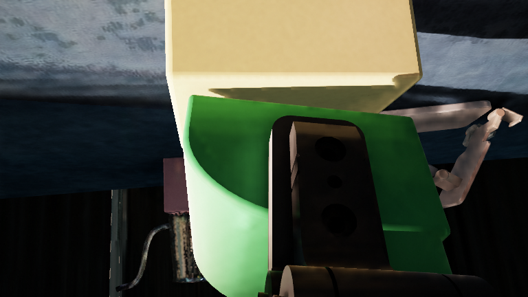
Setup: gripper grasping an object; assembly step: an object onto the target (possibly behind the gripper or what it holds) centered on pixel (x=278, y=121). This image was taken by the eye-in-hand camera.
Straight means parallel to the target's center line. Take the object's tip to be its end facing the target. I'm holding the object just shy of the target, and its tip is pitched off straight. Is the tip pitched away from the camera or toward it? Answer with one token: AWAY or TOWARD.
AWAY
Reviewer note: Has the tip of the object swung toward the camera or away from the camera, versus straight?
The tip has swung 24° away from the camera.
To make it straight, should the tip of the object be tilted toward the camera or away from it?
The tip should be tilted 24° toward the camera.
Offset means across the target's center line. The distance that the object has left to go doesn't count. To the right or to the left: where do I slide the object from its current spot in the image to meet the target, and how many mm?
To the left, 2 mm
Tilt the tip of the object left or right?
Left
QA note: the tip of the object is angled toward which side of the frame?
Right
